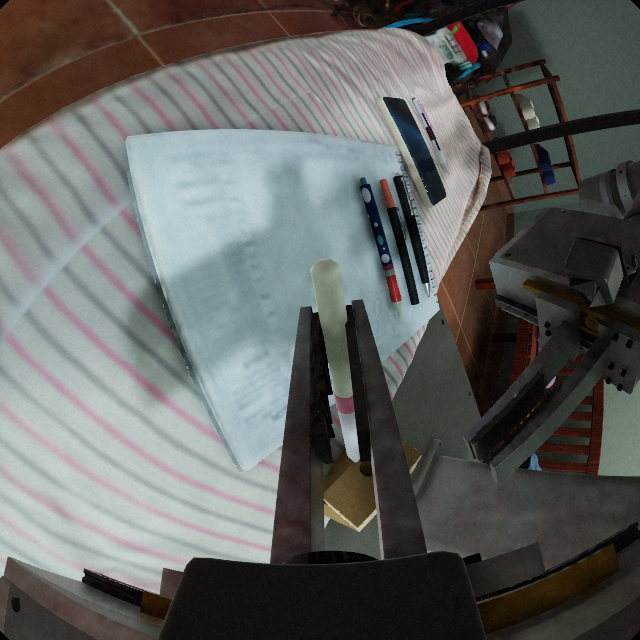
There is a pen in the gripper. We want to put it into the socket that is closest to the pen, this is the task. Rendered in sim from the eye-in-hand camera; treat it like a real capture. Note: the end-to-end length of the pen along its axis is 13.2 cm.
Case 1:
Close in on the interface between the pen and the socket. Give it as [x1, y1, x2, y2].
[300, 410, 400, 510]
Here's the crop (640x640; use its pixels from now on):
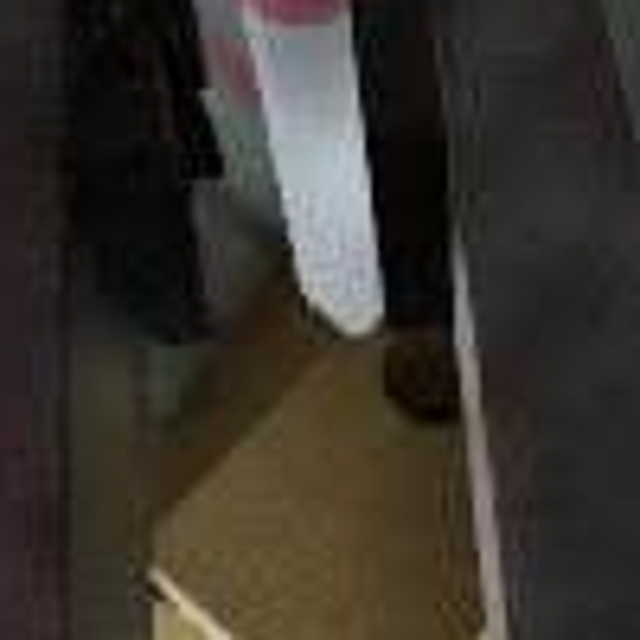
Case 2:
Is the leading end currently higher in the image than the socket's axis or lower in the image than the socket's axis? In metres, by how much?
higher, 0.0024 m
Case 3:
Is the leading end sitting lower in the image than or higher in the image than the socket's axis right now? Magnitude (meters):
higher, 0.0024 m
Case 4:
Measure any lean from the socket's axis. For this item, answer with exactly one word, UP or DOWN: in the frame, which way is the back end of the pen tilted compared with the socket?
UP
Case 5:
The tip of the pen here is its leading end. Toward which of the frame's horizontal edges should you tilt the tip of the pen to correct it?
Toward the top edge
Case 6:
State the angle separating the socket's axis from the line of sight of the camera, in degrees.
14.5°
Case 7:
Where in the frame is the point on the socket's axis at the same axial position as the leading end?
(439, 338)
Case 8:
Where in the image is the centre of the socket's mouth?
(439, 373)
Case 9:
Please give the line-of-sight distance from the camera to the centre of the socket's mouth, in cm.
20.1 cm
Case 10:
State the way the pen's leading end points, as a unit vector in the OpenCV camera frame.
[0.15, 0.75, 0.65]
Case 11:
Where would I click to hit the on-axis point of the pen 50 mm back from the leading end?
(317, 58)
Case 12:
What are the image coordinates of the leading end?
(357, 320)
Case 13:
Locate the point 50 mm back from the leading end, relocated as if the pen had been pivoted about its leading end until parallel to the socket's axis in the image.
(334, 128)
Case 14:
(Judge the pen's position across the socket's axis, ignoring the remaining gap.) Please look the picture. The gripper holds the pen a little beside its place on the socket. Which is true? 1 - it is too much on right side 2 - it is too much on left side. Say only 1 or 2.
2
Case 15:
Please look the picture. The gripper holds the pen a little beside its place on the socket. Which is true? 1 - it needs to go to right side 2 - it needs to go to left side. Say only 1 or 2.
1
